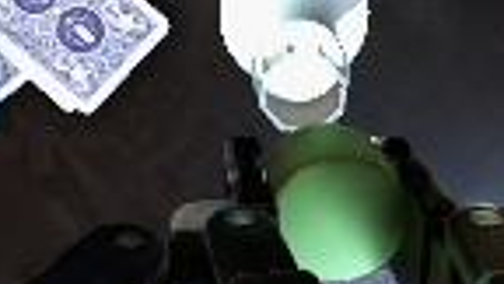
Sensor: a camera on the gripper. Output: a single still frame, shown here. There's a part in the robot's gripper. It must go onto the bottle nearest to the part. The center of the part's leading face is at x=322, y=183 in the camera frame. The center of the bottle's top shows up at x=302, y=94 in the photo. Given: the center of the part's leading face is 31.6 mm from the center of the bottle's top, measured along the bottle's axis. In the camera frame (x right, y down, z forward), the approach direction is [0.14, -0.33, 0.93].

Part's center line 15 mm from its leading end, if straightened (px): x=327, y=222
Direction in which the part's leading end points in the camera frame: [0.03, -0.29, 0.96]
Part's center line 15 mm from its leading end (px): x=336, y=219

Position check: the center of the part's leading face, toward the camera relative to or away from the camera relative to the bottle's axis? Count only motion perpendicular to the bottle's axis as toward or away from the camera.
Away
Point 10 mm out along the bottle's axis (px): x=304, y=110
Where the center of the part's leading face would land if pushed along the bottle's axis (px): x=313, y=120
